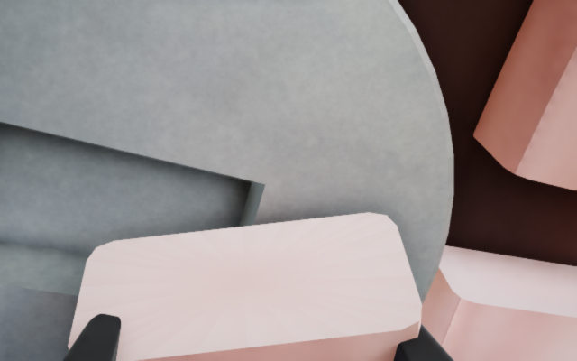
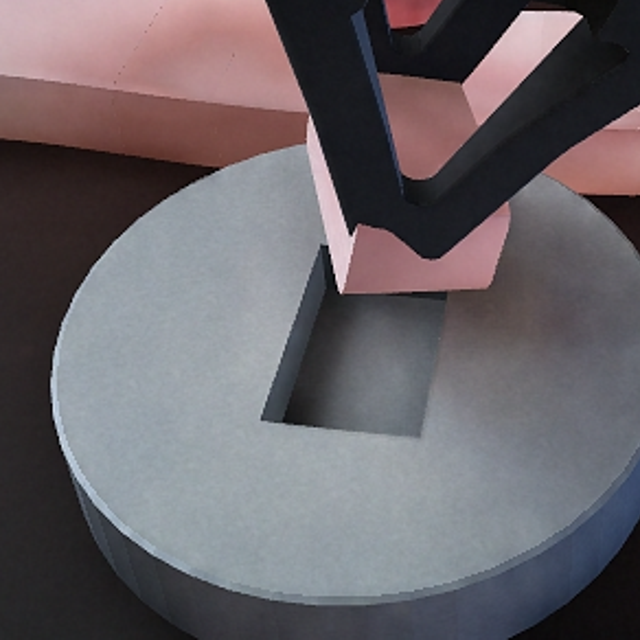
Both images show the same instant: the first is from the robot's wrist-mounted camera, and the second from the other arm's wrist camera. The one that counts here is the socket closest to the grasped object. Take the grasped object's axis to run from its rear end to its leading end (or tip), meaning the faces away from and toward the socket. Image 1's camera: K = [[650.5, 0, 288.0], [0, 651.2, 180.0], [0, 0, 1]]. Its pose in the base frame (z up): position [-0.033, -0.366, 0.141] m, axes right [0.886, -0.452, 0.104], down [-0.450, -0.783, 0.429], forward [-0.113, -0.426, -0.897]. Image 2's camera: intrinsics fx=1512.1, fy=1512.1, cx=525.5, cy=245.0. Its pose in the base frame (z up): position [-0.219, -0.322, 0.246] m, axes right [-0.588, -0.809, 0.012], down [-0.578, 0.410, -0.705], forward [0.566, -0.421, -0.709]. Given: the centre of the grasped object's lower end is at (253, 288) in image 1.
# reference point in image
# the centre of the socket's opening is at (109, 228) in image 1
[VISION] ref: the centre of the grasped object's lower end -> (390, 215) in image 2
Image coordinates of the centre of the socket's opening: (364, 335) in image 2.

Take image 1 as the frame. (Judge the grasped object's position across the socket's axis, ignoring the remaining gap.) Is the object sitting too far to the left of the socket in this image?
No
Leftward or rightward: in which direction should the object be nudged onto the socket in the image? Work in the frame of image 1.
Leftward
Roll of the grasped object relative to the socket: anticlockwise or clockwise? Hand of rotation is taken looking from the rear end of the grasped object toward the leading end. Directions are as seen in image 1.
anticlockwise
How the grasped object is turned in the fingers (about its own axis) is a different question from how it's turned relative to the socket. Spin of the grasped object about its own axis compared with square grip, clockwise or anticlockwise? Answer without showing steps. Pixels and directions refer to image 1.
anticlockwise
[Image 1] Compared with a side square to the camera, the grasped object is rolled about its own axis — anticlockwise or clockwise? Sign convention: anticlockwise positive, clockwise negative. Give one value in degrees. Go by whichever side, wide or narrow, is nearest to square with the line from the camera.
5
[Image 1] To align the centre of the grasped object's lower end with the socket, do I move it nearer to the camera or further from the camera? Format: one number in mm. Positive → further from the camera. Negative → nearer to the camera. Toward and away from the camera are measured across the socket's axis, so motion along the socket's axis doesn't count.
-3.7
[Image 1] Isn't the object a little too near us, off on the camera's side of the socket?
No
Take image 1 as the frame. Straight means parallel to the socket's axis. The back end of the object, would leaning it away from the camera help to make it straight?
No
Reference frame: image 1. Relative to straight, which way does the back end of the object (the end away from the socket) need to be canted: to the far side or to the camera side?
Camera side
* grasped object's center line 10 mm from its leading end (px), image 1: (256, 347)
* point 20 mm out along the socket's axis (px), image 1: (85, 314)
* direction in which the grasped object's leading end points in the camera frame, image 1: [-0.08, -0.62, 0.78]
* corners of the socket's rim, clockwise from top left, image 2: (315, 243), (459, 257), (419, 438), (259, 421)
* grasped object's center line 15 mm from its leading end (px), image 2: (406, 150)
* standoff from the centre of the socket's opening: 7.6 mm
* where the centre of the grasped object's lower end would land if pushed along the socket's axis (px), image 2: (392, 246)
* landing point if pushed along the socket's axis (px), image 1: (250, 259)
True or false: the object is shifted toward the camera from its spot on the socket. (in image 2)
False
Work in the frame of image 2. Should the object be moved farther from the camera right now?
No
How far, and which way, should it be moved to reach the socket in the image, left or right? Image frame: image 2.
6.0 mm left
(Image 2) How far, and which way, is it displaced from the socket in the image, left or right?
6.0 mm right
